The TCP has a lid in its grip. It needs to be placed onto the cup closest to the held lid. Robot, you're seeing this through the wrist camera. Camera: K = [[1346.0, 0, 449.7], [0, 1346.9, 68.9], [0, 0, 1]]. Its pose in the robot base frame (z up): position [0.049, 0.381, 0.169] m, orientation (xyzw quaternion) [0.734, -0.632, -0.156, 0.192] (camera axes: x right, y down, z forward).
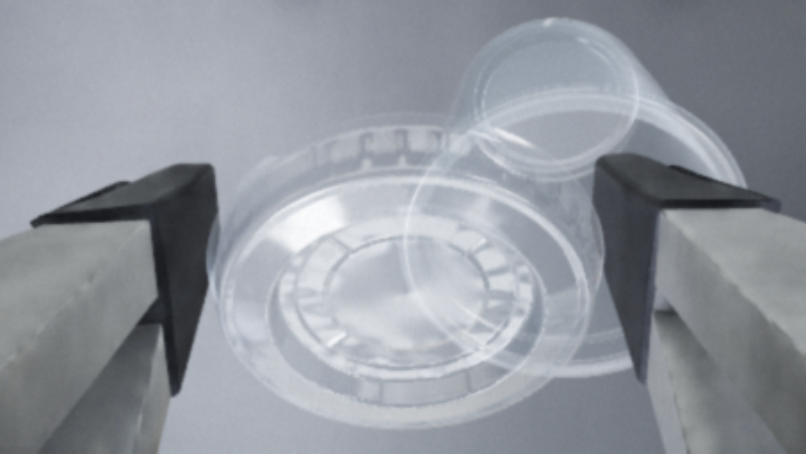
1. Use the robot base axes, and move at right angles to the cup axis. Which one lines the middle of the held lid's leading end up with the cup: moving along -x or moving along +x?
+x
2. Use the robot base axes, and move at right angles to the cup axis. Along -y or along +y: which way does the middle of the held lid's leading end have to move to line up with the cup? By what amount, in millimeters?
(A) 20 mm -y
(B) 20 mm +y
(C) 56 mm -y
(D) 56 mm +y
A
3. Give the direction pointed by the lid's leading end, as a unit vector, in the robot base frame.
[0.15, 0.05, -0.99]
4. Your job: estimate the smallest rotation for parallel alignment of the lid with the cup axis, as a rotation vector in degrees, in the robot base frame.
[-3, 8, 0]
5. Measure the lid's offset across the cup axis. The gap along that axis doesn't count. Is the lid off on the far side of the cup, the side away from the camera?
No
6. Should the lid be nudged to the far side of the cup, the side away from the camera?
Yes
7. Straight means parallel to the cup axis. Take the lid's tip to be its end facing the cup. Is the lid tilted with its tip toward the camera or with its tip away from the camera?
It's tilted 8.8° with its tip toward the camera.
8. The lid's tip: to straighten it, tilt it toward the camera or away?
Away, by 8.8°.
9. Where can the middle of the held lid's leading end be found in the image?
[406, 266]
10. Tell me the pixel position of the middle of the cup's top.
[575, 244]
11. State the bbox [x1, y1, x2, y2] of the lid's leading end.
[207, 113, 603, 394]
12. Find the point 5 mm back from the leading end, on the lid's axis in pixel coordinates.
[406, 297]
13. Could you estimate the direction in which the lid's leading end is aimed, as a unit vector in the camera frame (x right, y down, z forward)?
[-0.04, -0.61, 0.79]
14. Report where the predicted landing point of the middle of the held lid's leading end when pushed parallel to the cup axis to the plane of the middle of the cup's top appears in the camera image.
[407, 244]
